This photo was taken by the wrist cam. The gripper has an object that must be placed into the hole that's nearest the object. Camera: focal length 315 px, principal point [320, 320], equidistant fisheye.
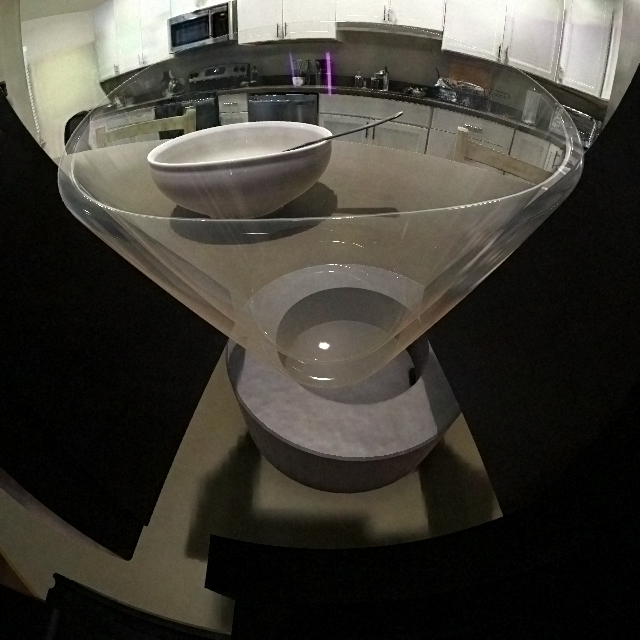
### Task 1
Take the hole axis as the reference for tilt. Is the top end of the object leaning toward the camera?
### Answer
Yes
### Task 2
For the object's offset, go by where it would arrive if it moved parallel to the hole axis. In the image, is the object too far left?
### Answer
Yes
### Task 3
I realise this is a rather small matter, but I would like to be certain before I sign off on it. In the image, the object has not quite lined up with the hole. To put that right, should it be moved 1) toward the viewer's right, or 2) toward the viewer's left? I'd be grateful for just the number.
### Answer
1
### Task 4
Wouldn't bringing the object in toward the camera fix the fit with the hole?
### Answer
No
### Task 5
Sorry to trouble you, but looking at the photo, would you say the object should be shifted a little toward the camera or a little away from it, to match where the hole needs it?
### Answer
away
